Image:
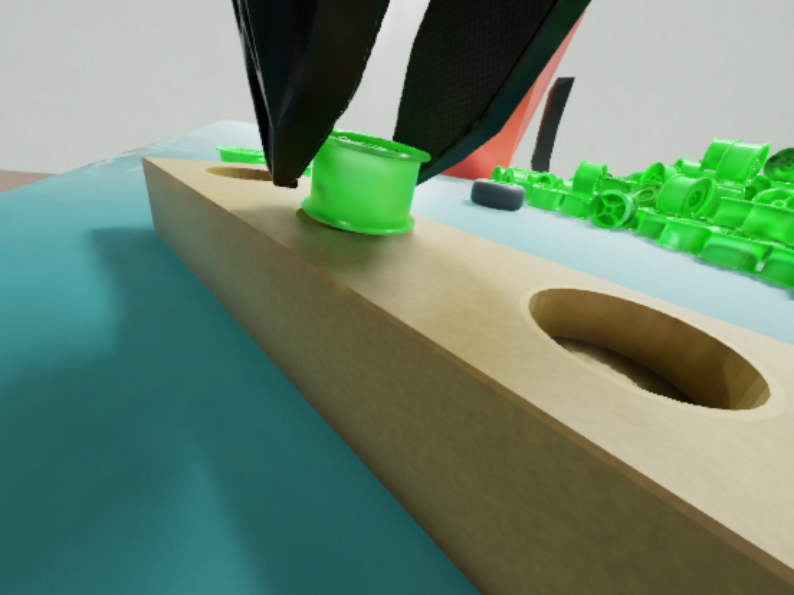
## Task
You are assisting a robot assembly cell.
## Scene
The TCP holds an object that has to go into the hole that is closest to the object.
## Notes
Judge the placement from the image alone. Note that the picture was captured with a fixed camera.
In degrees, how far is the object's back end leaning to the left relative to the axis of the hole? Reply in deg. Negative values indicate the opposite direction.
-3
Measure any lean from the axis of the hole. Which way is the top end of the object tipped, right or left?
It's tipped right.
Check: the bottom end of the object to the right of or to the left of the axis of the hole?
Right
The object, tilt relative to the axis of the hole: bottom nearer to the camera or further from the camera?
Further
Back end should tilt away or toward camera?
away
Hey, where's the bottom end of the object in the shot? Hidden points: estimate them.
[360, 213]
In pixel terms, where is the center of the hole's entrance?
[355, 217]
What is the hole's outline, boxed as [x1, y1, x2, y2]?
[296, 204, 411, 234]
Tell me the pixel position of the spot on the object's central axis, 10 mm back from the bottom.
[366, 170]
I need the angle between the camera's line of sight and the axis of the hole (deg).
77
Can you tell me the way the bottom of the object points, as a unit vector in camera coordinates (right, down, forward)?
[-0.22, 0.86, 0.46]
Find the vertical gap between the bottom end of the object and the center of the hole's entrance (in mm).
1
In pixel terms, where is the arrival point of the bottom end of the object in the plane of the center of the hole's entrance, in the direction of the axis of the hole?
[359, 219]
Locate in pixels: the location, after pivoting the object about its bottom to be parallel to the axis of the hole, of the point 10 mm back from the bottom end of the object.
[363, 169]
